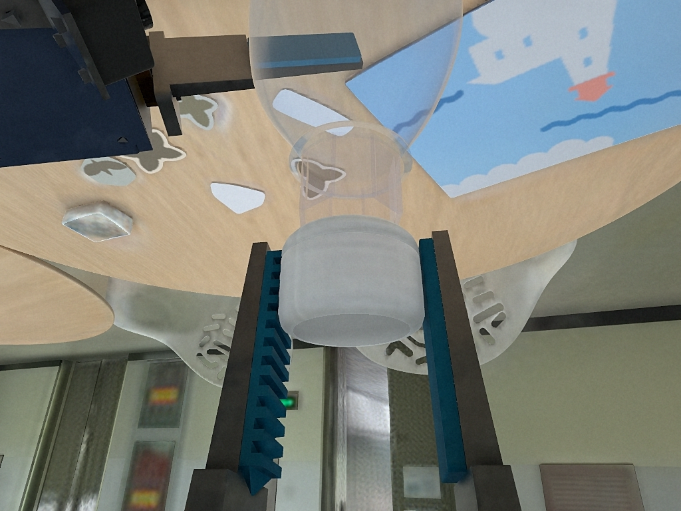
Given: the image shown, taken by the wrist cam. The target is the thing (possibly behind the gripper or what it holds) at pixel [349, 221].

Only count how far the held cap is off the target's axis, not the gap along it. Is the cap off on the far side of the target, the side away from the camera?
No
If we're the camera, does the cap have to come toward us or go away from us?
away from us
